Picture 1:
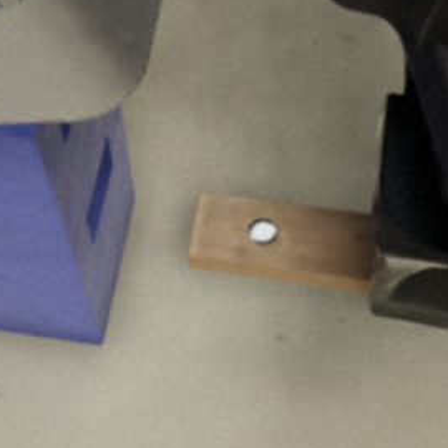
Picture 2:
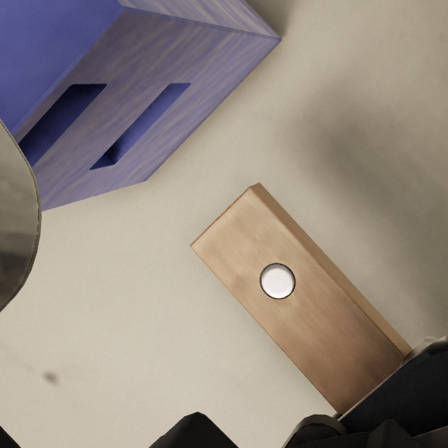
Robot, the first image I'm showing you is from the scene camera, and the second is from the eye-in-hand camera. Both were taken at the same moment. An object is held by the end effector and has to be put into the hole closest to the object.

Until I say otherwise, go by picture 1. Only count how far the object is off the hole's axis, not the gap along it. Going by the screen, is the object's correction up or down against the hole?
The correction is up on the screen.
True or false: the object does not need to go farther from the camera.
True
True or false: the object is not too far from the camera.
False
